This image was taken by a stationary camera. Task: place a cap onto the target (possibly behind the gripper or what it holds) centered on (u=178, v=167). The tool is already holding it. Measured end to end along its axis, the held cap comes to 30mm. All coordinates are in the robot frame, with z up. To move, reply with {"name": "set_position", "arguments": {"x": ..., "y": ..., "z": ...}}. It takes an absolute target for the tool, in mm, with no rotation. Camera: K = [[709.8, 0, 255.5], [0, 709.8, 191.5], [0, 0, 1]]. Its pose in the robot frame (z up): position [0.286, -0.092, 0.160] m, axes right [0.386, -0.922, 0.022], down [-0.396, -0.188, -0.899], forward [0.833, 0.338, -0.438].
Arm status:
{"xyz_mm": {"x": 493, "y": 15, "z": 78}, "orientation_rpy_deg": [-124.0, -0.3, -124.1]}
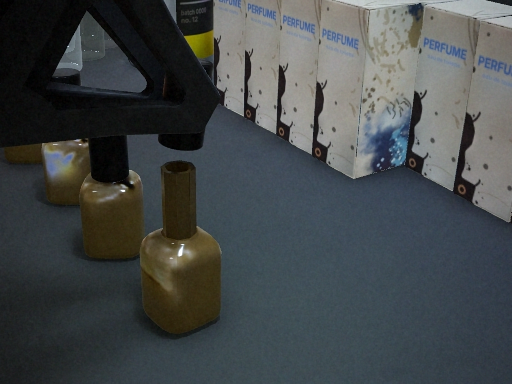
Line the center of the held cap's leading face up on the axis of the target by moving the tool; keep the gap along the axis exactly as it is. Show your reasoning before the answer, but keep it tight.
Now at {"x": 493, "y": 15, "z": 78}
Move by {"x": -6, "y": -2, "z": 0}
x: 493 - 6 = 487
y: 15 - 2 = 13
z: 78 + 0 = 78
Answer: {"name": "set_position", "arguments": {"x": 487, "y": 13, "z": 78}}
